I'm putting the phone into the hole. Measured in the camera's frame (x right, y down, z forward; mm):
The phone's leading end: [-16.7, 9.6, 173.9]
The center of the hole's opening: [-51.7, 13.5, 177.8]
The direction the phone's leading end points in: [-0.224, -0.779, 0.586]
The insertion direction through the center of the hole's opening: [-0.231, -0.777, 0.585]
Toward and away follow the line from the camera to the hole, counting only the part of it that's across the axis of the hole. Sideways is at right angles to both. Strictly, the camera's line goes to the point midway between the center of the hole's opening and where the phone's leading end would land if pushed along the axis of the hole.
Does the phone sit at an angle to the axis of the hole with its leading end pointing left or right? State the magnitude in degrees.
0 degrees
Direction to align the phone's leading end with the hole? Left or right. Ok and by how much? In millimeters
Left, 33.8 mm
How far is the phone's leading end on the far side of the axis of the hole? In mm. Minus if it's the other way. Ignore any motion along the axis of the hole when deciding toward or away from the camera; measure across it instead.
-8.1
